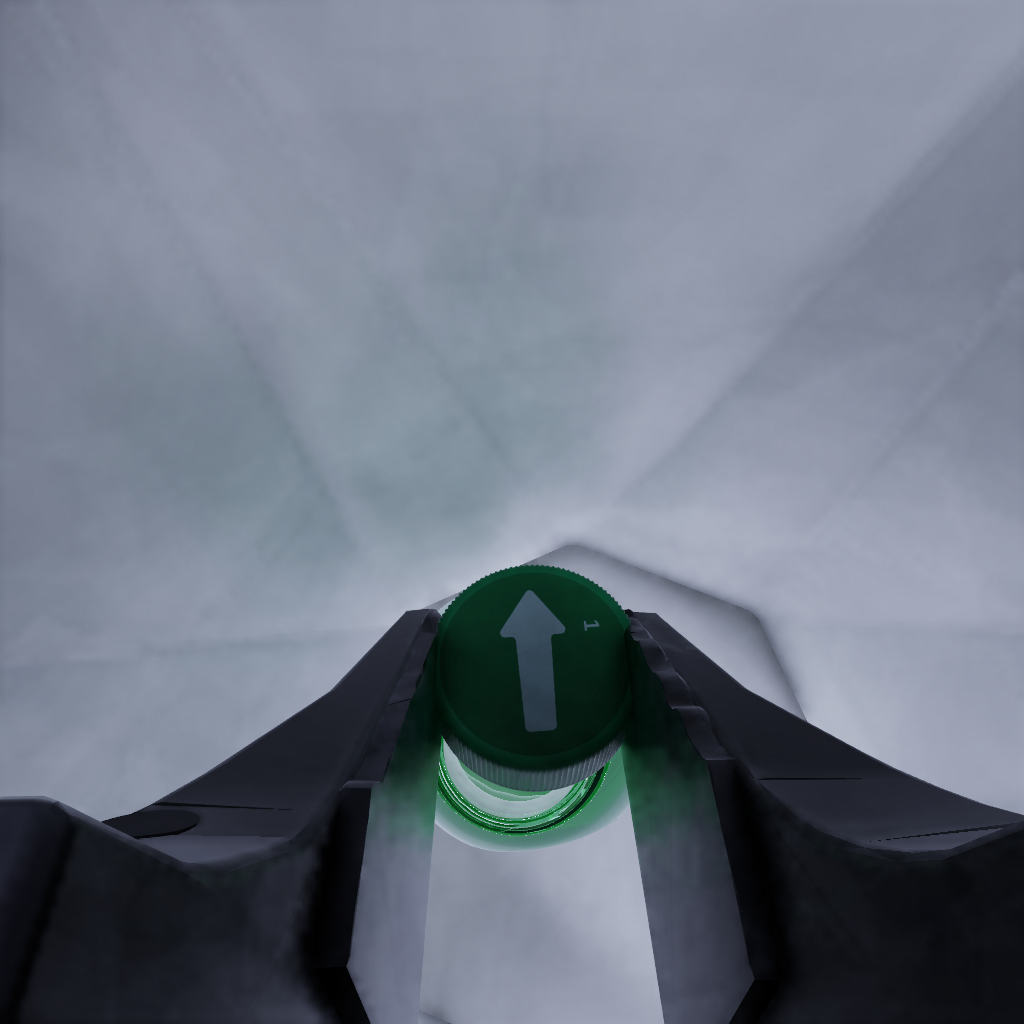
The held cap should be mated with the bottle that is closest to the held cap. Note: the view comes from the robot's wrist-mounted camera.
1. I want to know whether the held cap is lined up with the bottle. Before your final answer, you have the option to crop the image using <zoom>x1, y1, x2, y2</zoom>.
<zoom>280, 420, 780, 920</zoom>
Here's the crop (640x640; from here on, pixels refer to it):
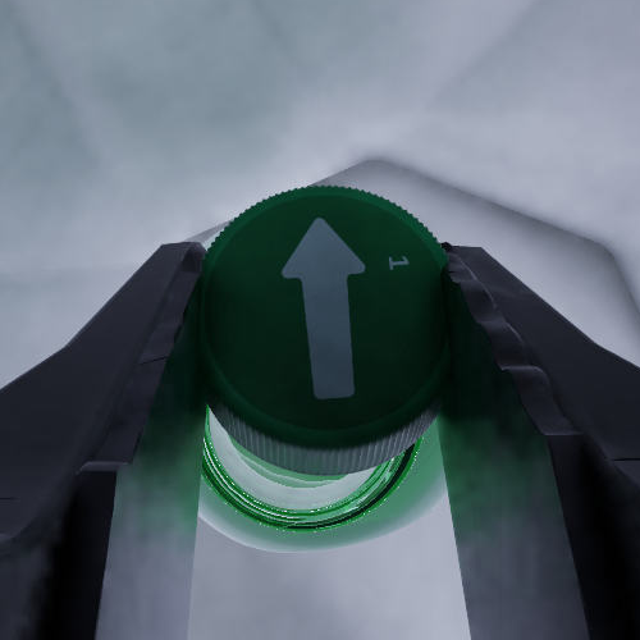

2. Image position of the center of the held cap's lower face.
(324, 343)

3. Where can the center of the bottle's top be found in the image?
(299, 416)

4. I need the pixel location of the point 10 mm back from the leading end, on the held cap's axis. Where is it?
(326, 315)

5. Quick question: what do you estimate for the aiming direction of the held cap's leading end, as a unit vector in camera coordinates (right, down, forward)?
[0.00, 0.47, 0.88]

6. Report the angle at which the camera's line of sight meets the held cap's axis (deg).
18

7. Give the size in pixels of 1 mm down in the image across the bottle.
8.5

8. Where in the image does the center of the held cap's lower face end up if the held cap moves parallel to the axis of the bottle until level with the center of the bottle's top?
(325, 340)

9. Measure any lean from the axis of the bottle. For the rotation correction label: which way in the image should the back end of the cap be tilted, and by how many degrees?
Left, 2°

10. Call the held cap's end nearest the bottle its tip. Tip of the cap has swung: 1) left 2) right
1

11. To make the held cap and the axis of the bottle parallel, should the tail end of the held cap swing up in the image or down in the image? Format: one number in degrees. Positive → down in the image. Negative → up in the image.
20

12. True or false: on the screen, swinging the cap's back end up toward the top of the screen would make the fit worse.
True

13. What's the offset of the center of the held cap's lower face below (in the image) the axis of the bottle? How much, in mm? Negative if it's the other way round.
-9

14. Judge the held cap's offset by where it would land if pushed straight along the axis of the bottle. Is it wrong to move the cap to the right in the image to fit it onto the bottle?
Yes

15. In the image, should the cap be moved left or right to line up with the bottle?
Left
